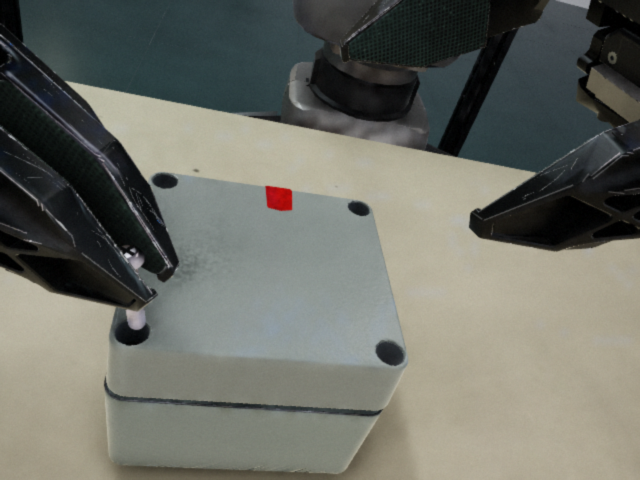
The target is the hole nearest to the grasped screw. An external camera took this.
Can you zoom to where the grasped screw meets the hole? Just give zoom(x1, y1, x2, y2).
zoom(40, 210, 200, 370)
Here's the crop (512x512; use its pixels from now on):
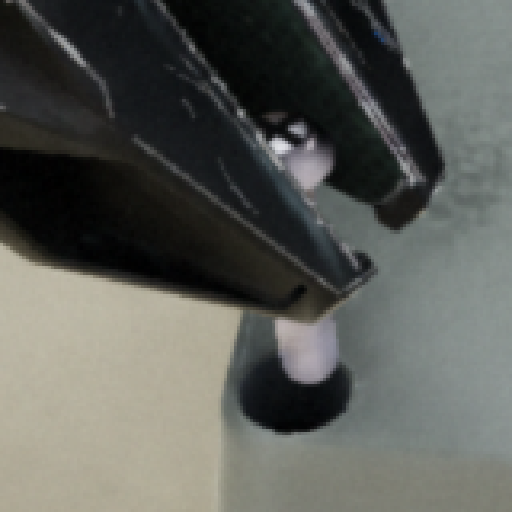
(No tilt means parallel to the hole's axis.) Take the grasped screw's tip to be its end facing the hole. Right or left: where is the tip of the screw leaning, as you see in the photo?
right
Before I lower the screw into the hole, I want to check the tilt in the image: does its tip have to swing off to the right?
No
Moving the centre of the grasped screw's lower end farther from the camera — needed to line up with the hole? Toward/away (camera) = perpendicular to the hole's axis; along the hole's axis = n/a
no
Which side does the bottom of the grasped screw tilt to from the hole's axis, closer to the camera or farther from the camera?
closer
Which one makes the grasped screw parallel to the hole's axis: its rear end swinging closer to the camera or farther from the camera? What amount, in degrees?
4° closer
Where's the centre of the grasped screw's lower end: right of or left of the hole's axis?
right
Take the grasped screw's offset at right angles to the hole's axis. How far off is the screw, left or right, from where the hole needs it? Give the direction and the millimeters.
1.1 mm right
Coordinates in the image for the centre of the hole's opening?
x=295, y=388
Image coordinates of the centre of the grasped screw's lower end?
x=311, y=367
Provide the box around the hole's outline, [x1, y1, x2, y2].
[238, 346, 351, 431]
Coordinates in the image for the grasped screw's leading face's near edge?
x=310, y=388
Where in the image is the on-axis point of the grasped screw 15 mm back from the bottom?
x=290, y=225
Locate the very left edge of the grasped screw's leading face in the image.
x=282, y=370
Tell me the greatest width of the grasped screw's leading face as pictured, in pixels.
58
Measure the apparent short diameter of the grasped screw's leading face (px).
40
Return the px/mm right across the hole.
13.7
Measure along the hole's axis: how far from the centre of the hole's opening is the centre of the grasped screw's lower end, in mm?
0.7 mm
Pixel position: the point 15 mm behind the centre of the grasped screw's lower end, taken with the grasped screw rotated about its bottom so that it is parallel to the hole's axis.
x=316, y=235
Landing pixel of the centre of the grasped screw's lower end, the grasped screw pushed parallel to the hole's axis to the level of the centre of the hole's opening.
x=311, y=373
